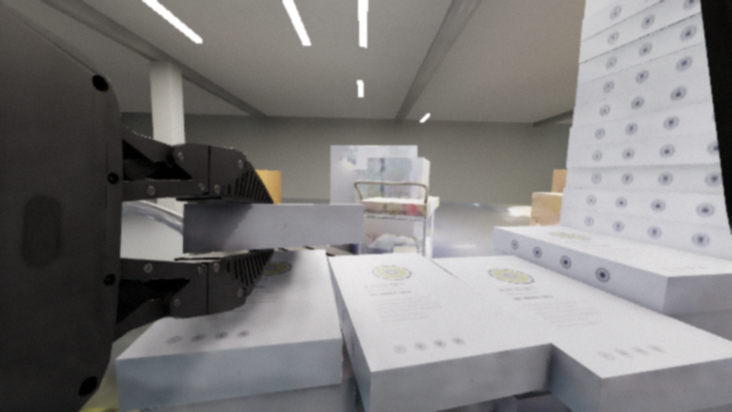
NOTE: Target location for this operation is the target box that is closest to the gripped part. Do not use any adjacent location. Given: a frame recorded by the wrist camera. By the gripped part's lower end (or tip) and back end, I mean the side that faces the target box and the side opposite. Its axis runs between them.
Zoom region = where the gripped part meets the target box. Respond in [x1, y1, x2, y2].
[0, 2, 410, 412]
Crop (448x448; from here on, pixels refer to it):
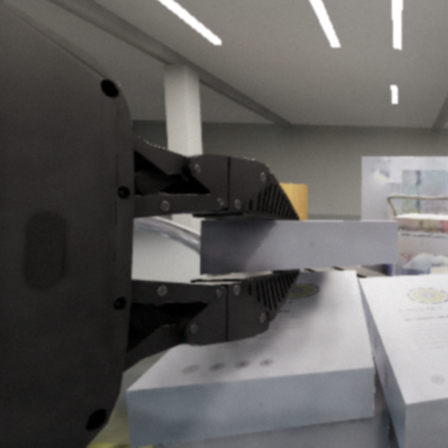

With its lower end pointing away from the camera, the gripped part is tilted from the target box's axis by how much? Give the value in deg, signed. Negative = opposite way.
-11

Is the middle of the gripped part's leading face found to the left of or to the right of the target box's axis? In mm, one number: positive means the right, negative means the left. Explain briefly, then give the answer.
Lower end at (299, 261), target box at (291, 303)
Gap along the axis ≈ 27.8 mm
Pushed straight on, it lands at (299, 291)
Its miss has a component of 8.4 px to the right
Scale that way ≈ 1.24 px/mm
Offset = 8.4 / 1.24 = 6.8 mm
Answer: +6.8

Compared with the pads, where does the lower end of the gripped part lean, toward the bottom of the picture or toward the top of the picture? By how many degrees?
90° down

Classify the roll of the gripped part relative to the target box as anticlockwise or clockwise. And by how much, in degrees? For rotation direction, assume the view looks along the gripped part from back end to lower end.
12° anticlockwise

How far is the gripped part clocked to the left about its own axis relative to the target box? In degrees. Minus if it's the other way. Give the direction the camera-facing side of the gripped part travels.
-12

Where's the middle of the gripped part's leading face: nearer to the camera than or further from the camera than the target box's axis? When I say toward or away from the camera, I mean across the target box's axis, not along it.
Further

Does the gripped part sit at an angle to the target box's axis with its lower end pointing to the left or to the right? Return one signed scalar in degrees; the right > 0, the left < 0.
0
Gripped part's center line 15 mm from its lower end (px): (299, 244)
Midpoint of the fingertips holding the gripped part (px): (280, 246)
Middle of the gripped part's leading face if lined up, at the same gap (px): (290, 270)
